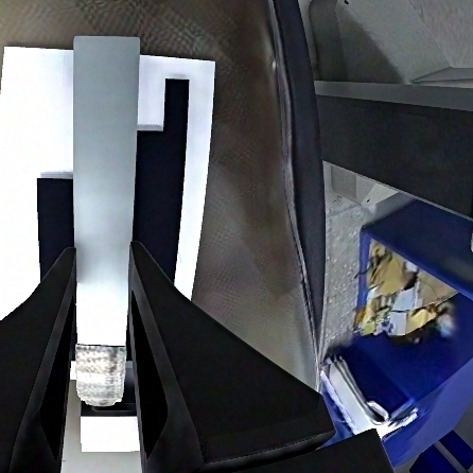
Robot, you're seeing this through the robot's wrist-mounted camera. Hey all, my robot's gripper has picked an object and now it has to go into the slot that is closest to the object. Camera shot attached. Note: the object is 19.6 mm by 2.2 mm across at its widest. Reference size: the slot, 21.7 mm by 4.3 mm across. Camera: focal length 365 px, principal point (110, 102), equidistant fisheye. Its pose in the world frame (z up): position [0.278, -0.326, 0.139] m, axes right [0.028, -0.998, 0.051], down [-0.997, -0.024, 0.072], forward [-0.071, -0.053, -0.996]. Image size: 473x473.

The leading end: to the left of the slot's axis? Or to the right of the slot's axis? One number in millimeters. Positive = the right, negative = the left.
-8.2

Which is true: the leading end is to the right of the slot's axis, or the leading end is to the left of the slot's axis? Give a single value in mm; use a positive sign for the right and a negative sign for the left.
-8.2

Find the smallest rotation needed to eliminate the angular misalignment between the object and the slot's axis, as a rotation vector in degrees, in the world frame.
[0, 6, -1]

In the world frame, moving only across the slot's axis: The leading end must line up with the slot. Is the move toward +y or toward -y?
-y

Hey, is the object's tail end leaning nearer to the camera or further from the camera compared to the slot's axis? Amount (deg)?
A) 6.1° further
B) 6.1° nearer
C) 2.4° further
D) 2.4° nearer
B

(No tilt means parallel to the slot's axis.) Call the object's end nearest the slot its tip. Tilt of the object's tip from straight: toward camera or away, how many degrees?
Away, 6.1°

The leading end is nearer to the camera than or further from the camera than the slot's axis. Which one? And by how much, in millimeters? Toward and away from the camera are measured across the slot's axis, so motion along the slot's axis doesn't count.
0.8 mm nearer

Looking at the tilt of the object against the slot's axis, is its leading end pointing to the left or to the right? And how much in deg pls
0.1° right

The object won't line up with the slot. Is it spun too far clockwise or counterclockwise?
It's spun 3.3° too far clockwise.

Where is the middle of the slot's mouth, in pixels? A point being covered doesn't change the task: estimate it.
(118, 407)

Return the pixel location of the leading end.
(100, 404)

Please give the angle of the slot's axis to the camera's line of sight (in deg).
38.2

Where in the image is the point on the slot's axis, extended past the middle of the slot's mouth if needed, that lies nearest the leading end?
(119, 404)

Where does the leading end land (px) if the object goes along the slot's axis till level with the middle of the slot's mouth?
(100, 408)

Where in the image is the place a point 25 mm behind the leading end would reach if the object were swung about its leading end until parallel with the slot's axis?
(100, 368)
